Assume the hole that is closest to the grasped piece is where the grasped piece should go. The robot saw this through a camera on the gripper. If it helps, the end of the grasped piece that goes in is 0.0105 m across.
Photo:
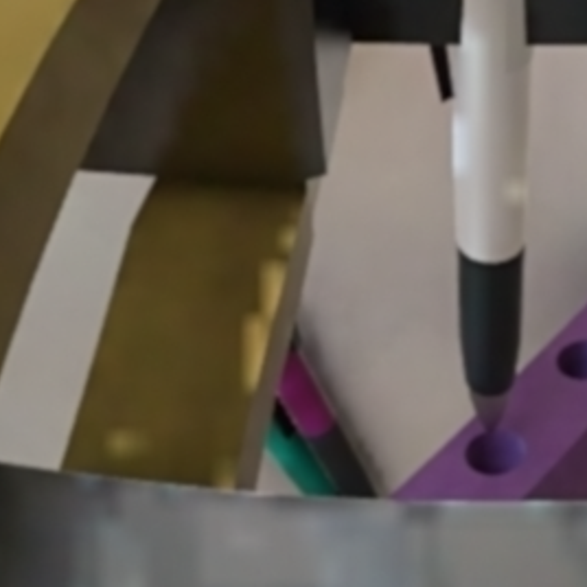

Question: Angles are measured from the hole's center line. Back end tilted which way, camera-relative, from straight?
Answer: Toward the camera.
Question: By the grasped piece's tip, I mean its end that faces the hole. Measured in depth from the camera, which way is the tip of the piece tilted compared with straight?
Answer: Away from the camera
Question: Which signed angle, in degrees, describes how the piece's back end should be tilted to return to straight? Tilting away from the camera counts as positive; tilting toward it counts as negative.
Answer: +8°
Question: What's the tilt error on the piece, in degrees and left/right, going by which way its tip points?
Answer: 6° left
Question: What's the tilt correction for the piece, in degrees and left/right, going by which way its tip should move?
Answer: 6° right
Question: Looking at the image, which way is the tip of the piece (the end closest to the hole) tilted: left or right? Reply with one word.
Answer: left
